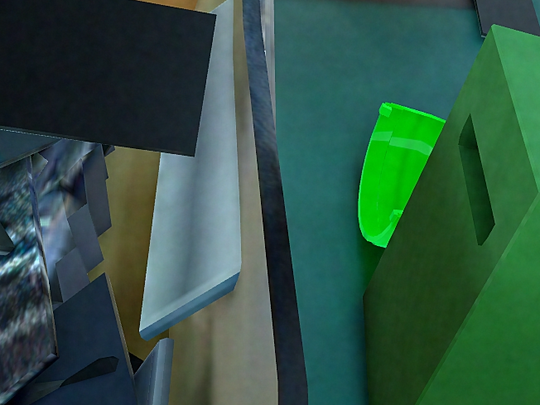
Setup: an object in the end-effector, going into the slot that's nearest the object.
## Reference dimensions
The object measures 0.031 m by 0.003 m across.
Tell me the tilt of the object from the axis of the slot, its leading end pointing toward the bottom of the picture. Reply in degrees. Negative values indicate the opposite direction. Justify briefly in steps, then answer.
Leading end at (205, 85)
30 mm back along its center line: (39, 58)
If it were straight, that would be at (40, 46)
The difference has a component of 11.4 px toward the bottom of the picture
At about 5.5 px/mm, that's 11.4 / 5.5 = 2.1 mm
Its back end leans asin(2.1 / 30) = 4° that way, so its leading end points toward the top of the picture
So: -4
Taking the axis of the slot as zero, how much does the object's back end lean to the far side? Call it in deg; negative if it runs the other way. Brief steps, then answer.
If it were straight, the object would be seen about 87° from end-on
It's seen about 90° from end-on
Its back end leans 90 - 87 = 3° to the far side, so its leading end points to the near side
So: 3
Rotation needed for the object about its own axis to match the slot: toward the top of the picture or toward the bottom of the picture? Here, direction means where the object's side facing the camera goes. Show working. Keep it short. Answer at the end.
Across its leading end, its midline runs from (194, 157) to (216, 18)
Matched to the slot, that would run from (197, 135) to (212, 40)
So it's rolled about 23° toward the bottom of the picture
So: Up
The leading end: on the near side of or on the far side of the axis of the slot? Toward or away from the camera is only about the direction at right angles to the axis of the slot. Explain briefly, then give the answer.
Leading end at (205, 85), slot at (474, 178)
Gap along the axis ≈ 59.0 mm
Pushed straight in, it lands at (489, 150)
Its miss has a component of 8.3 px to the near side
Scale that way ≈ 1.68 px/mm
Offset = 8.3 / 1.68 = 4.9 mm
So: Near side
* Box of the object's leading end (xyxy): [193, 14, 216, 160]
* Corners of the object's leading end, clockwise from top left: (216, 14), (194, 153), (193, 160), (215, 22)
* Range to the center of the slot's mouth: 19.6 cm
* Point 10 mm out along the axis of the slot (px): (430, 168)
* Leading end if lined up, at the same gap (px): (196, 116)
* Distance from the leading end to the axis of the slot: 8.0 mm
